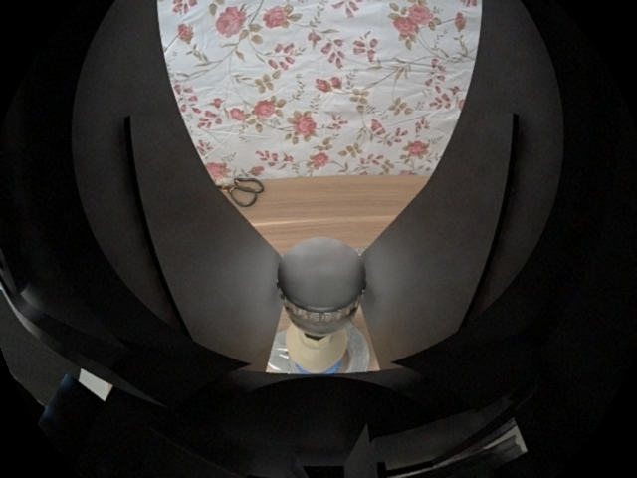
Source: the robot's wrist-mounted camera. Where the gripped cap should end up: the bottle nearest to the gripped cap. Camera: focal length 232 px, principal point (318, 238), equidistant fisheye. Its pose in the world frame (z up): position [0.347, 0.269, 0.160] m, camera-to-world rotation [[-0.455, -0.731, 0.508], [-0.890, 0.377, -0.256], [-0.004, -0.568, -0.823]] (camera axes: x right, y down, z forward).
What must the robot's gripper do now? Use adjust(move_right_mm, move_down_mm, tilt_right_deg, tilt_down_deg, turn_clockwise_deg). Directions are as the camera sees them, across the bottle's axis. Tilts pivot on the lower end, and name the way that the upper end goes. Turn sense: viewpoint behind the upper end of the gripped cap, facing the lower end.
adjust(-3.1, -7.3, 0, 5, 0)
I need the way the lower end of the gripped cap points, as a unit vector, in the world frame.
[-0.08, 0.03, -1.00]
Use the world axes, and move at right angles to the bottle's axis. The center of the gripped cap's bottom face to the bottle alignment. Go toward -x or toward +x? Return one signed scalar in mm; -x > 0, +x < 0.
-7.9
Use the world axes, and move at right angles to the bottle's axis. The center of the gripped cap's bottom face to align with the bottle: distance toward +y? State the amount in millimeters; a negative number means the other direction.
-0.6
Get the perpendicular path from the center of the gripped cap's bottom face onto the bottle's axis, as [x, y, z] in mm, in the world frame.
[7.9, -0.6, 0.0]
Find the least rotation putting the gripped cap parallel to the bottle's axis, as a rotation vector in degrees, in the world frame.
[-2, -4, 0]
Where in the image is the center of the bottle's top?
(316, 325)
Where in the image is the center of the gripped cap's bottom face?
(321, 302)
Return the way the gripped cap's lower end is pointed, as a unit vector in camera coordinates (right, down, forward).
[0.01, 0.64, 0.77]
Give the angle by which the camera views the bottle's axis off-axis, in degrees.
13°
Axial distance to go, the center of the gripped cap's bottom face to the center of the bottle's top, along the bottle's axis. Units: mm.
Can't tell exactly from nearly end-on: roughly 65 to 84 mm. A side view would settle it.
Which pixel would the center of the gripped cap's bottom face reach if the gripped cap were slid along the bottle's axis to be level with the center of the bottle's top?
(320, 334)
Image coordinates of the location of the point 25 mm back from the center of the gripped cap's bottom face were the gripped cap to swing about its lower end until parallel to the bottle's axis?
(321, 280)
